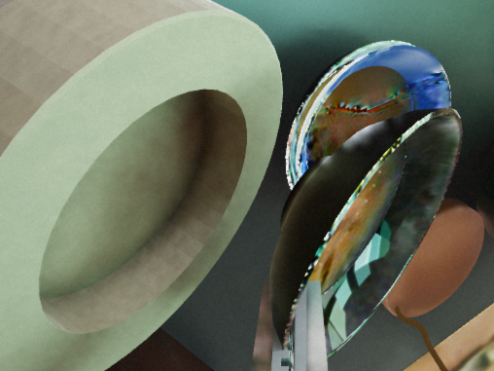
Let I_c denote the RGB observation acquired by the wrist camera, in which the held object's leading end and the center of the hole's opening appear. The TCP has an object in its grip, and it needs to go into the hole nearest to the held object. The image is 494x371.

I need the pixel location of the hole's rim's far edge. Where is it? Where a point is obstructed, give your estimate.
(212, 232)
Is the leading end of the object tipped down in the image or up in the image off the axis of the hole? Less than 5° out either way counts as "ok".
ok
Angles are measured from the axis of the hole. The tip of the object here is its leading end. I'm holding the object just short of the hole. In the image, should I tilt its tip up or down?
Down
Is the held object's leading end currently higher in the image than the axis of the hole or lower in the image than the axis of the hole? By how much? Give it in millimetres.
higher, 26.1 mm
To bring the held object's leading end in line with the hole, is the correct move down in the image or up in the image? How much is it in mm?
down, 26.1 mm
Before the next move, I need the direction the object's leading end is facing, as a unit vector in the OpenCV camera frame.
[-0.76, -0.46, 0.45]
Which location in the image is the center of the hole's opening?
(162, 213)
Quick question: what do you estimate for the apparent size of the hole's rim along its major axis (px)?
289 px
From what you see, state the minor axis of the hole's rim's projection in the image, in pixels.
138 px
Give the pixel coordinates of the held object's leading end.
(311, 197)
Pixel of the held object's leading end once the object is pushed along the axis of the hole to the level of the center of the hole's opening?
(247, 159)
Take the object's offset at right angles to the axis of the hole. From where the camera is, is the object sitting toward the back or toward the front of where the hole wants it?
back
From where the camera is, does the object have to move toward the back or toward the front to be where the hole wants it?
front
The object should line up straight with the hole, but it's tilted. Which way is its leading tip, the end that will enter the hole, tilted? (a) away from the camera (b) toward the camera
a
